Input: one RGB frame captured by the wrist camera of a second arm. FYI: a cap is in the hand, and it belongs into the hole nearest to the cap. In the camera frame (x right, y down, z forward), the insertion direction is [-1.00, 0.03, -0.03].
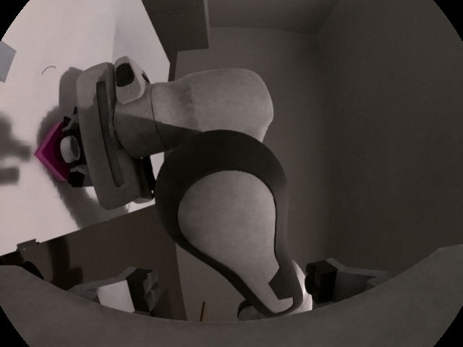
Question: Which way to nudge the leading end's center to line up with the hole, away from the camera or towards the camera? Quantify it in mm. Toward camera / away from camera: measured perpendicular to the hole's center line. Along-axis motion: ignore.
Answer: Can't tell exactly from this view: somewhere between 6 mm towards and 4 mm away. I'd look again from closer, or from another side.
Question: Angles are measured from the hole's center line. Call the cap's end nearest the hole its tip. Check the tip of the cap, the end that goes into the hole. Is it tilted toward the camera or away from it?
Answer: Toward the camera
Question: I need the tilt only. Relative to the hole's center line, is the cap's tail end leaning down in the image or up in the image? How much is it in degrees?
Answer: 9° up
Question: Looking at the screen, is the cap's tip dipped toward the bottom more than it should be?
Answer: Yes
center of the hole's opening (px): [62, 149]
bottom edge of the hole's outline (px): [64, 162]
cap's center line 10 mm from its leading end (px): [70, 149]
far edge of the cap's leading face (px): [69, 151]
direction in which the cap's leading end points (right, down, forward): [-0.87, 0.27, -0.41]
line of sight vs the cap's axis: 66°
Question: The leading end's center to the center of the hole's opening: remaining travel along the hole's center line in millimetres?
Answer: Can't tell exactly at this size: probably 0 to 34 mm. A closer look would settle it.
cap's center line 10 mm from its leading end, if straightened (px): [68, 150]
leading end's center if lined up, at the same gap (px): [65, 148]
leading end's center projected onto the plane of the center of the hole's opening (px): [62, 151]
